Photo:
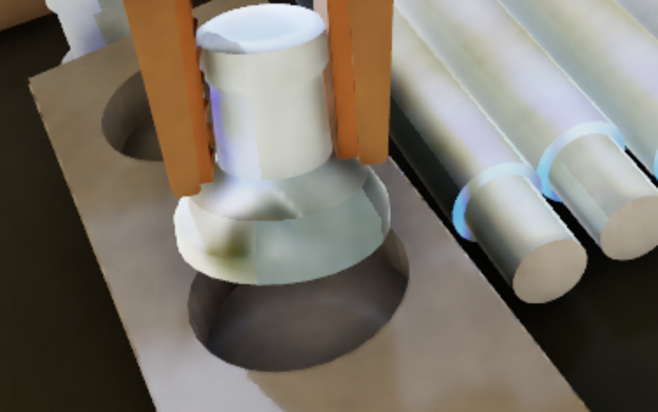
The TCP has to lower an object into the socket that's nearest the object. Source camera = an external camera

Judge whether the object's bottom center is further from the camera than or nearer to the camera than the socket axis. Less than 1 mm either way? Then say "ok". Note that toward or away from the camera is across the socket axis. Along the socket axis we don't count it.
further
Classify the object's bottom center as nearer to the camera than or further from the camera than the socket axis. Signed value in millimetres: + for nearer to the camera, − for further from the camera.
-4.8
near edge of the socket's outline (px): (323, 364)
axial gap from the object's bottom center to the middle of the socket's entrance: 7.7 mm
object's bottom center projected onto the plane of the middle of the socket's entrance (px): (294, 262)
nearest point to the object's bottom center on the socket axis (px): (285, 249)
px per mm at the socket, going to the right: 6.3
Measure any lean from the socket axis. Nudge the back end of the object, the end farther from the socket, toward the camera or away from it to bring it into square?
Toward the camera
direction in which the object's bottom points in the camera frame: [0.11, 0.88, 0.47]
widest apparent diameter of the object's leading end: 213 px
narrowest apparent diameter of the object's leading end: 103 px
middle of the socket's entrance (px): (296, 283)
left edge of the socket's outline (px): (188, 319)
